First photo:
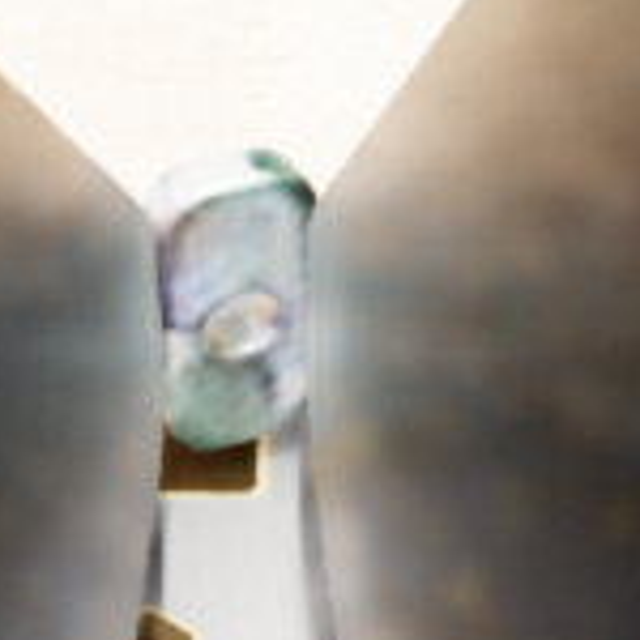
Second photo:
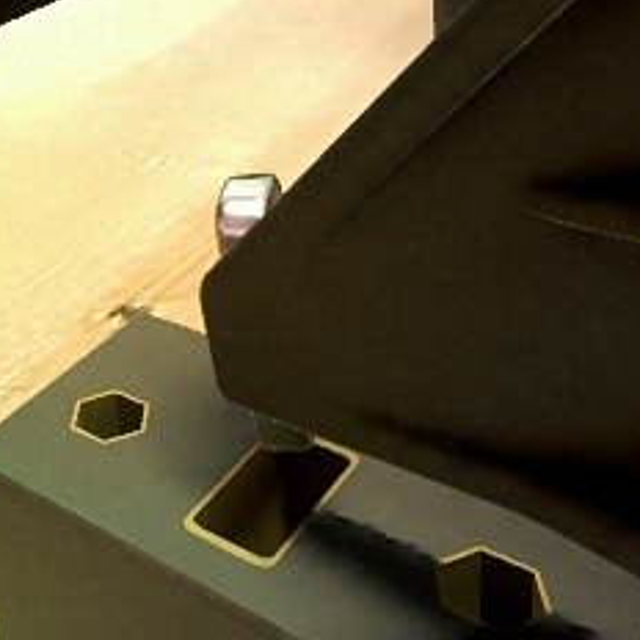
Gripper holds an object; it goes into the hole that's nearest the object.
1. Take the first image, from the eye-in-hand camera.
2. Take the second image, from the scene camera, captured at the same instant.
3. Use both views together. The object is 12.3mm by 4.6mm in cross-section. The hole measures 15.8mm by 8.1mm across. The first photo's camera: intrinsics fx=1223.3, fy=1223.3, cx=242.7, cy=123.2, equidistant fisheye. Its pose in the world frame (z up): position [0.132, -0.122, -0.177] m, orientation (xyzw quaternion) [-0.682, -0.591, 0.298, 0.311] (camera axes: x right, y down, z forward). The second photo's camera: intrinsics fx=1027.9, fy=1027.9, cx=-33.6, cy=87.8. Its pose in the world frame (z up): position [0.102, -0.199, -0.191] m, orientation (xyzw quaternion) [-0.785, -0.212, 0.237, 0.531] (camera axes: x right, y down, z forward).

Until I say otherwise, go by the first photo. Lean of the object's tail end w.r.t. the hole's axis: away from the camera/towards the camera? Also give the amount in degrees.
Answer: 8 degrees away
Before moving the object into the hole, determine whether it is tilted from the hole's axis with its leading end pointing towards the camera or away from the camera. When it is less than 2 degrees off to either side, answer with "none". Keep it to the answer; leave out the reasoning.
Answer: Towards
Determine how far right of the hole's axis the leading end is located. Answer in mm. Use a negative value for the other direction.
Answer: 6
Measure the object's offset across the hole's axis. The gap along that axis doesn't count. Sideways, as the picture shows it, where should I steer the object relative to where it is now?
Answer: Further left
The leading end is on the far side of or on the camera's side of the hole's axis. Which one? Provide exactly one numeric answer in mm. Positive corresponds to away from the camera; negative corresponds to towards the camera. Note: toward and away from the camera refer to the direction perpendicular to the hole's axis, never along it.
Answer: 0
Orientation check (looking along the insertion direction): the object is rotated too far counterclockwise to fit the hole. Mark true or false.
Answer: True
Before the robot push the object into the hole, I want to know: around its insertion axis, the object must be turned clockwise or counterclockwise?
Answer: Clockwise
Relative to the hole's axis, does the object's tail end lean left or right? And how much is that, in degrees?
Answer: 2 degrees right
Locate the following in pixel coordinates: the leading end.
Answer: [236, 426]
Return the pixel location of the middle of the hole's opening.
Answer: [164, 452]
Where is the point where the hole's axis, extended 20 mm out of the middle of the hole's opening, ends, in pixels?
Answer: [140, 291]
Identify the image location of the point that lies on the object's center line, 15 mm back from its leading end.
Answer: [232, 284]
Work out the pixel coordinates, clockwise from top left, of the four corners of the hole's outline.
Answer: [77, 413], [259, 415], [257, 493], [65, 489]
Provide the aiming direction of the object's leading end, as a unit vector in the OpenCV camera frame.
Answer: [0.02, 0.86, 0.51]
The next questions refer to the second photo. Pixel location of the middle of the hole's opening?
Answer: [273, 489]
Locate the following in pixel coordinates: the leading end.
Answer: [293, 430]
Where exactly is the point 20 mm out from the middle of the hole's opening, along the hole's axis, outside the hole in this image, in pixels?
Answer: [261, 303]
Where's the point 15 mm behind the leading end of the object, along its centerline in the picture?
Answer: [265, 289]
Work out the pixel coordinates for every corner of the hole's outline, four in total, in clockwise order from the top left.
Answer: [277, 428], [354, 459], [268, 562], [188, 521]
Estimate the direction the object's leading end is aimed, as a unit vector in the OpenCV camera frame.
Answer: [0.24, 0.95, 0.21]
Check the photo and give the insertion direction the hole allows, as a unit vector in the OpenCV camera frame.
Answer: [0.15, 0.93, 0.32]
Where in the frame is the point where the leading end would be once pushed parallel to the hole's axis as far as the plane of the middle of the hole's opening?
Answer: [294, 448]
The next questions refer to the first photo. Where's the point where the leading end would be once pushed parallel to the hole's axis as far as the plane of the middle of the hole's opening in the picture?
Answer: [237, 441]
